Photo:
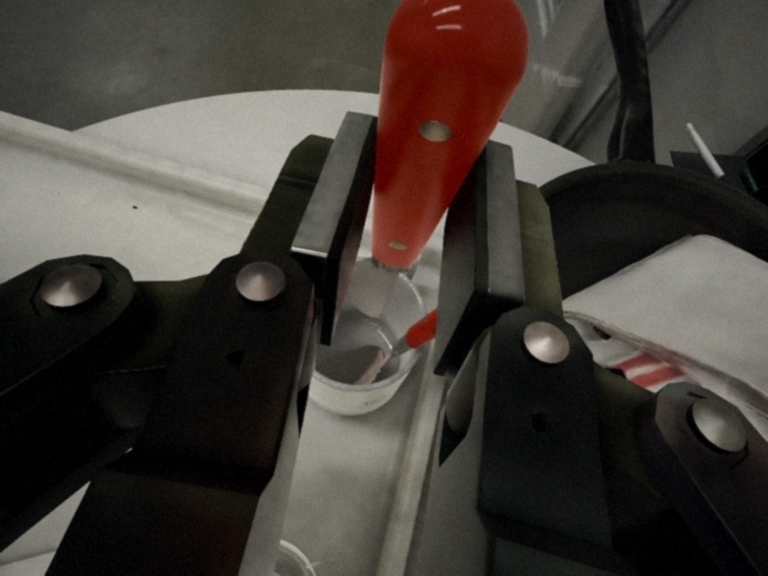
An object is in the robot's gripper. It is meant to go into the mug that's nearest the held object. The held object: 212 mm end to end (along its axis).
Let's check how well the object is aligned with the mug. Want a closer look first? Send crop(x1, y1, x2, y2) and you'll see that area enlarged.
crop(200, 180, 500, 480)
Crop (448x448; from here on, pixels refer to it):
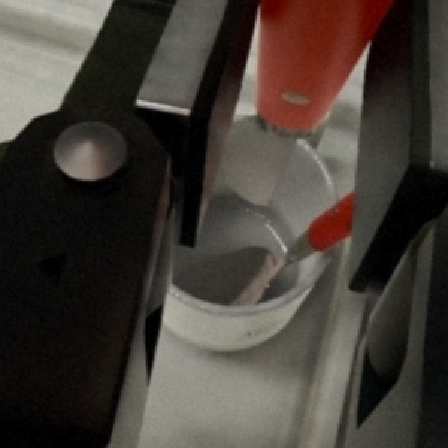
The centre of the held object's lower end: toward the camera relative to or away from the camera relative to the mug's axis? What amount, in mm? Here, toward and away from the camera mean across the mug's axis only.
Toward, 1.4 mm
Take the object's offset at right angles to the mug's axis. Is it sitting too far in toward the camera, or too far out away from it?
Too far in toward the camera
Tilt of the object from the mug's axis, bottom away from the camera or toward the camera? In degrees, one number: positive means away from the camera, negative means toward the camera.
11
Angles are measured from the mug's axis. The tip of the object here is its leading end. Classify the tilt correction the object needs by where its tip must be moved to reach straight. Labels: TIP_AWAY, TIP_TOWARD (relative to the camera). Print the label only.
TIP_TOWARD
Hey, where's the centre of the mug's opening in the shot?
[236, 208]
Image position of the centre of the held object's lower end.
[254, 202]
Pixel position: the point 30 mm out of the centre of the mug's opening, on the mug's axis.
[241, 179]
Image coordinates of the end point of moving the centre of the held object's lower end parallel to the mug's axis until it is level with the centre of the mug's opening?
[251, 214]
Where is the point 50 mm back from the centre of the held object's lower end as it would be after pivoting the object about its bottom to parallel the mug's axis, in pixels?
[267, 146]
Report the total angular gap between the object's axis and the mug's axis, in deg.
11 deg
